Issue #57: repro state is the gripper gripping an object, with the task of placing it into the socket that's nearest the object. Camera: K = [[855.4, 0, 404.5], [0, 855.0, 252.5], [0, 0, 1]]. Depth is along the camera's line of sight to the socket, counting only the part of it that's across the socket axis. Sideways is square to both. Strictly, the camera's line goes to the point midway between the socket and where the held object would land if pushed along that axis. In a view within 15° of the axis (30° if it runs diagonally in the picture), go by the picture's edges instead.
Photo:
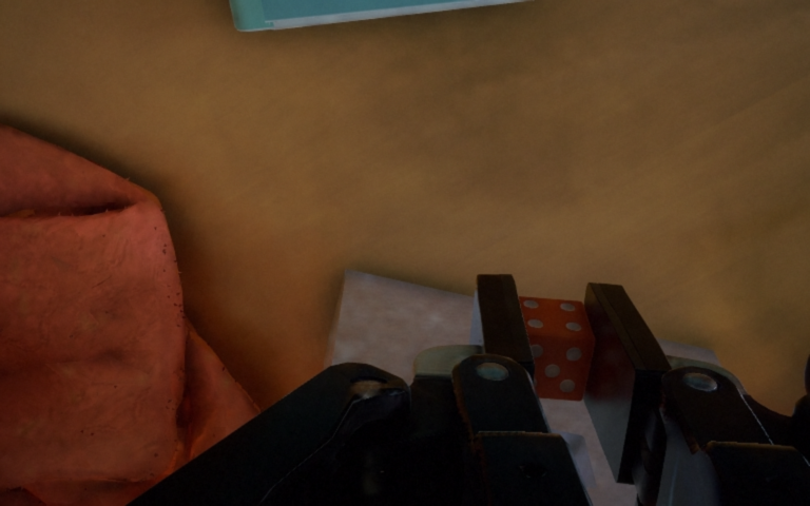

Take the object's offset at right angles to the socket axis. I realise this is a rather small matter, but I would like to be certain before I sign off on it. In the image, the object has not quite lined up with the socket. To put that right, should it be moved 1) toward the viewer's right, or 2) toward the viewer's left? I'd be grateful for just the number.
1

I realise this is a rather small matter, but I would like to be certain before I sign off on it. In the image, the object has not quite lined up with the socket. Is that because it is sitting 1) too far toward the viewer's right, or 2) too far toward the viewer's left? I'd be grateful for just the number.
2

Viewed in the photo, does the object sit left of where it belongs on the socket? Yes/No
Yes

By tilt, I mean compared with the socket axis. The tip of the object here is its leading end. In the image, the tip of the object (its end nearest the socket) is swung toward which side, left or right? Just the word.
right

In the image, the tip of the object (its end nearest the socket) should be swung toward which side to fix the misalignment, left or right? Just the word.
left

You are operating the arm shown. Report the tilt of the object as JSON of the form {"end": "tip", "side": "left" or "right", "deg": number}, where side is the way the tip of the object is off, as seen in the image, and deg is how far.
{"end": "tip", "side": "right", "deg": 9}
